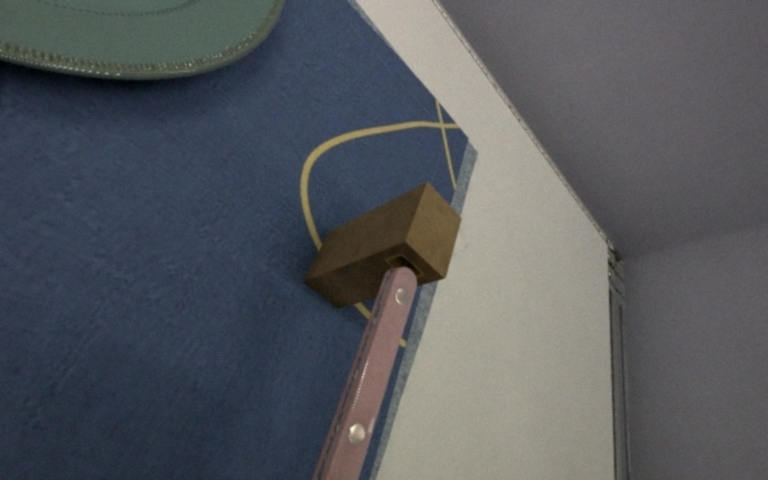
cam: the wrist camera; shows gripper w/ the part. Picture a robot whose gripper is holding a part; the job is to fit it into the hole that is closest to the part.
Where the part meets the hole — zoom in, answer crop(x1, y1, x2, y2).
crop(330, 210, 500, 380)
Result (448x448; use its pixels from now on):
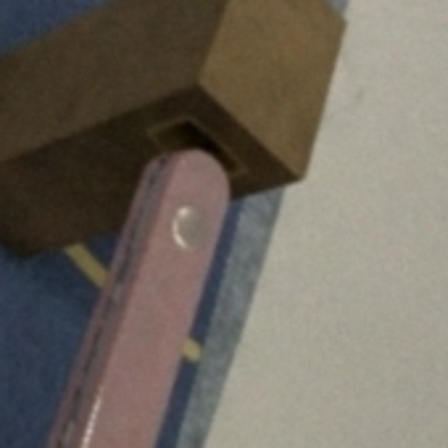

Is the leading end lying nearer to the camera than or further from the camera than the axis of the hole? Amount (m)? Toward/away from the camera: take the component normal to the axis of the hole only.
0.0048 m nearer

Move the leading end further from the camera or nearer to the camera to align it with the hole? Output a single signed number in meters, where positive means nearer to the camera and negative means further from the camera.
-0.0048

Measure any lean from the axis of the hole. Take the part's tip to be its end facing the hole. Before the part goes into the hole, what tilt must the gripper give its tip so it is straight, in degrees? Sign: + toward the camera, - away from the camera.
-9°

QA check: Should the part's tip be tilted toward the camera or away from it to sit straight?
The tip should be tilted 9° away from the camera.

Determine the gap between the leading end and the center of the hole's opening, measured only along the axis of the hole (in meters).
0.0046

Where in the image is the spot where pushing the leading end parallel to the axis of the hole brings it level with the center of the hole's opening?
(204, 134)

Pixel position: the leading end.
(195, 158)

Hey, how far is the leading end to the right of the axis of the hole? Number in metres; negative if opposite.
0.0002

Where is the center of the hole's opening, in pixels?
(196, 151)

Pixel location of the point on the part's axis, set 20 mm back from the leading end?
(153, 285)
